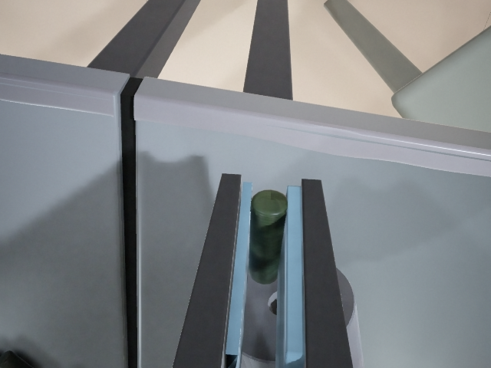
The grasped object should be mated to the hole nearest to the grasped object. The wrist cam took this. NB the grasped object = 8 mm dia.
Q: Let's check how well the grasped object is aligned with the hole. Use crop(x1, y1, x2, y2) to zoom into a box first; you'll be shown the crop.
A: crop(170, 150, 360, 340)
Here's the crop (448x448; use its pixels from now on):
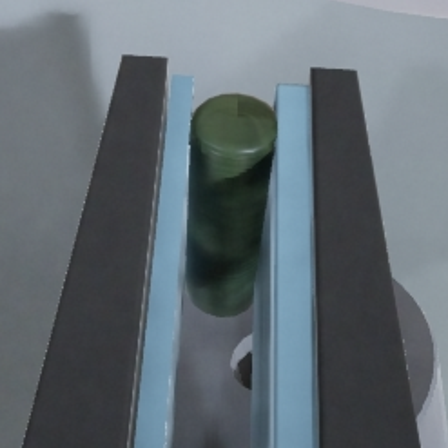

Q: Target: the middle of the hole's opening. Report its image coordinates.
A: (272, 359)

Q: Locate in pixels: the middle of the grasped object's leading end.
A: (221, 289)

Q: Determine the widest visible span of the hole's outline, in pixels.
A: 85

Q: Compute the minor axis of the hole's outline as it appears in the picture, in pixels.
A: 64

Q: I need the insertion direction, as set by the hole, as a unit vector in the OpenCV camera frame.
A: [0.22, 0.81, 0.55]

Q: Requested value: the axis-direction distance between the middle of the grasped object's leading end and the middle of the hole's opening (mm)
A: 8.9

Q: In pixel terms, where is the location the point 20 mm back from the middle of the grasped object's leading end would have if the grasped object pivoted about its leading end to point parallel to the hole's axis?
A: (182, 149)

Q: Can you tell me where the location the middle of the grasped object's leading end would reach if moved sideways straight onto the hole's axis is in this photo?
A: (258, 303)

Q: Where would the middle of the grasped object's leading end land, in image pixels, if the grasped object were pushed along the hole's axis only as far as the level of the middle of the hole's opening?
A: (236, 344)

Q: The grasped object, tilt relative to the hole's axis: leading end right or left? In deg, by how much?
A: 9 degrees left

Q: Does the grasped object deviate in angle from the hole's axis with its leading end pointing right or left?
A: left

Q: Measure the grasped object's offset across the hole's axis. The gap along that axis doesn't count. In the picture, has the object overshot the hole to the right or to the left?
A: It has overshot to the left.

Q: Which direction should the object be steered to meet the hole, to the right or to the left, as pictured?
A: It should be steered to the right.

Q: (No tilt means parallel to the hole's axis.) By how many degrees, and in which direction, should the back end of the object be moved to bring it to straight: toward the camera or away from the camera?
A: 22°, away from the camera

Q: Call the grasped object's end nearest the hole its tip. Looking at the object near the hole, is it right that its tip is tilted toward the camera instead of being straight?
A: No

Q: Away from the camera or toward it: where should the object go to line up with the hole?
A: Toward it
